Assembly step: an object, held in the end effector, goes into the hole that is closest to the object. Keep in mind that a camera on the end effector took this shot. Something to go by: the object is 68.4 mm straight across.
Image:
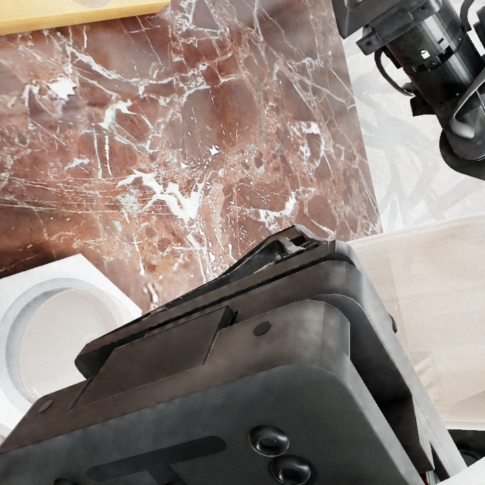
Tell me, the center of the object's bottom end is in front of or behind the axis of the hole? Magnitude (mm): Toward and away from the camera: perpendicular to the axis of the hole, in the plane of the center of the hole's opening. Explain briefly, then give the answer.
Leading end at x=84, y=351, hole at x=68, y=347
Gap along the axis ≈ 26.6 mm
Pushed straight in, it lands at x=58, y=354
Its miss has a component of 10.3 px toward the viewer
Scale that way ≈ 1.68 px/mm
Offset = 10.3 / 1.68 = 6.1 mm
Answer: In front, 6.1 mm
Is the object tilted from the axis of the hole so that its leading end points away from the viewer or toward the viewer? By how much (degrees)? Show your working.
If it were straight, the object would be seen about 31° from end-on
It's seen about 29° from end-on
Its rear end leans 31 - 29 = 2° toward the viewer, so its leading end points away from the viewer
Answer: Away, 2°
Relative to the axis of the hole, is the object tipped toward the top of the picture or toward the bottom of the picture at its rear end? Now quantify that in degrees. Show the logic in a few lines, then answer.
Leading end at x=84, y=351
50 mm back along its center line: x=140, y=347
If it were straight, that would be at x=143, y=344
The difference has a component of 2.0 px toward the bottom of the picture
At about 2.21 px/mm, that's 2.0 / 2.21 = 0.9 mm
Its rear end leans asin(0.9 / 50) = 1° that way, so its leading end points toward the top of the picture
Answer: Down, 1°
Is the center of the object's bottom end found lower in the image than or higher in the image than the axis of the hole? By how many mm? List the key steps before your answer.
Leading end at x=84, y=351, hole at x=68, y=347
Gap along the axis ≈ 26.6 mm
Pushed straight in, it lands at x=58, y=354
Its miss has a component of 6.5 px toward the bottom of the picture
Scale that way ≈ 1.78 px/mm
Offset = 6.5 / 1.78 = 3.7 mm
Answer: Lower, 3.7 mm
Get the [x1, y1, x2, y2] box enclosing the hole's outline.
[5, 287, 120, 411]
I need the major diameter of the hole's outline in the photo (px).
125 px
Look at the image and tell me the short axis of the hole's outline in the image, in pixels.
113 px
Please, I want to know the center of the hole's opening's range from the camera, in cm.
28.6 cm
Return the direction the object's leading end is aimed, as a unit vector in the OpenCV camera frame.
[-0.76, 0.20, 0.62]
